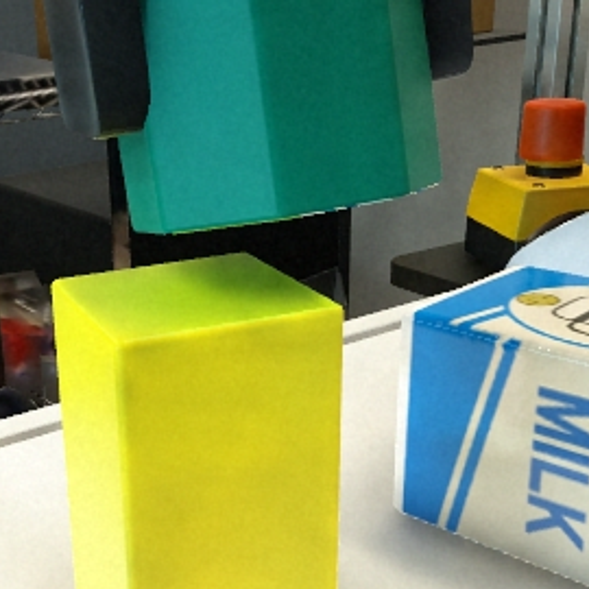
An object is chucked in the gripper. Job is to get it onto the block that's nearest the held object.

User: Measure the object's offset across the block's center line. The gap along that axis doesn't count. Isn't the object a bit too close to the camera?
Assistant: No
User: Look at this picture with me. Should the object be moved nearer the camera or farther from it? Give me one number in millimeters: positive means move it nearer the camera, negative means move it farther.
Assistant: +6.5 mm
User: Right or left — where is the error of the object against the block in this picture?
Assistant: Right
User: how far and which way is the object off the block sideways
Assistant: 12.6 mm right
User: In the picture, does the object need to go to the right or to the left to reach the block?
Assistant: It needs to go to the left.
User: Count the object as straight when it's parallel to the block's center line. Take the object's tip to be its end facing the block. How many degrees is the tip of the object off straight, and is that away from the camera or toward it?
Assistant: 10°, toward the camera
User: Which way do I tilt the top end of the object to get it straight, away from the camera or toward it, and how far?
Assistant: Toward the camera, 10 degrees
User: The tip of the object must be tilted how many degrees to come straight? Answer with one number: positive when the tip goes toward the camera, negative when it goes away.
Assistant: -10°
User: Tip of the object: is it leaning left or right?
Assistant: Right.
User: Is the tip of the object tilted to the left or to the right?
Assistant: The tip is tilted to the right.
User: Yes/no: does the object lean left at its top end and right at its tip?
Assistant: yes
